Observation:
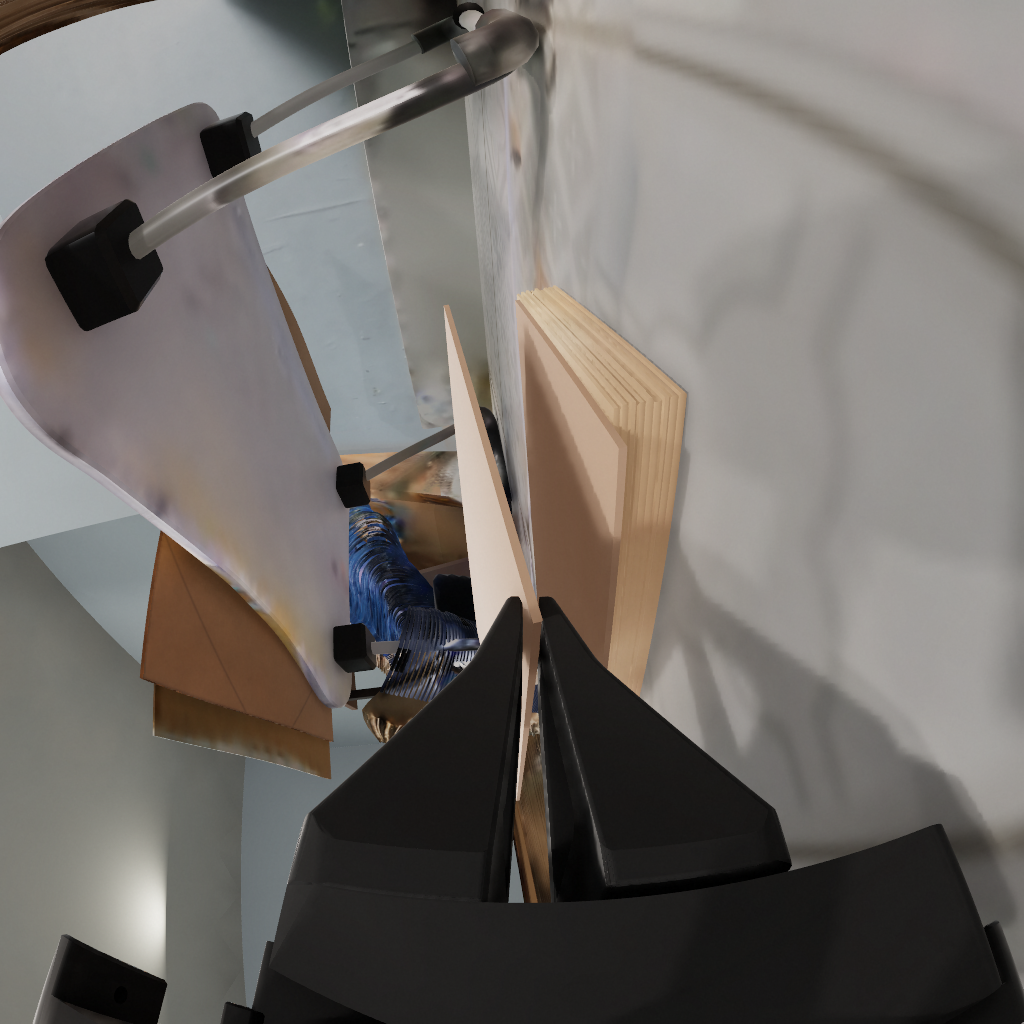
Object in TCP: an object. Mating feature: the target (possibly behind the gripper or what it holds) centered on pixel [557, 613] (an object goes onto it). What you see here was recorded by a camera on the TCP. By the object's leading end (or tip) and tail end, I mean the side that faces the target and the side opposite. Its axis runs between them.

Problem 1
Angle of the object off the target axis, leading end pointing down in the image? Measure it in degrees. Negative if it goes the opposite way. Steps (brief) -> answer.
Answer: Leading end at [492, 628]
10 mm back along its center line: [471, 632]
If it were straight, that would be at [471, 631]
The difference has a component of 0.5 px down in the image
At about 2.07 px/mm, that's 0.5 / 2.07 = 0.2 mm
Its tail end leans asin(0.2 / 10) = 1° that way, so its leading end points up in the image
=> -1

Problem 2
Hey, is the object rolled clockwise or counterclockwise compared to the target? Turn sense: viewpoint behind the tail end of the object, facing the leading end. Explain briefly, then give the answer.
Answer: Across its leading end, its midline runs from [468, 521] to [524, 762]
Matched to the target, that would run from [469, 538] to [525, 752]
So it's rolled about 12° clockwise
=> Clockwise

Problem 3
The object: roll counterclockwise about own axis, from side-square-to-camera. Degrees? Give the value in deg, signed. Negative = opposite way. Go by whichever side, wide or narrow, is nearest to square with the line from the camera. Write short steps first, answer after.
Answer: Across its leading end, its midline runs from [468, 521] to [524, 762]
Square to the camera, that would run from [466, 494] to [519, 761]
So it's rolled about 26° counterclockwise
=> 26

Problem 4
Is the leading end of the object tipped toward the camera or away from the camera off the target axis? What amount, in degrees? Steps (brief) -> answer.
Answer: If it were straight, the object would be seen about 90° from end-on
It's seen about 86° from end-on
Its tail end leans 90 - 86 = 4° toward the camera, so its leading end points away from the camera
=> Away, 4°

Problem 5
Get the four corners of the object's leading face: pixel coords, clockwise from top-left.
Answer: [448, 297], [543, 621], [519, 801], [479, 629]

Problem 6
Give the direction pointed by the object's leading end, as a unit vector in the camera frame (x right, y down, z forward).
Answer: [0.98, -0.17, 0.14]

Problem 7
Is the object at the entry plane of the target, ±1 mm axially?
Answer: No

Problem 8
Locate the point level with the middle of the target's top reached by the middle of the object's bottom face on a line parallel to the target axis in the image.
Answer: [558, 616]

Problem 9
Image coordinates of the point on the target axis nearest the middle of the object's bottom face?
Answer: [491, 625]

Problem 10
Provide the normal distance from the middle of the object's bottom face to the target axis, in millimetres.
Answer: 1.5 mm
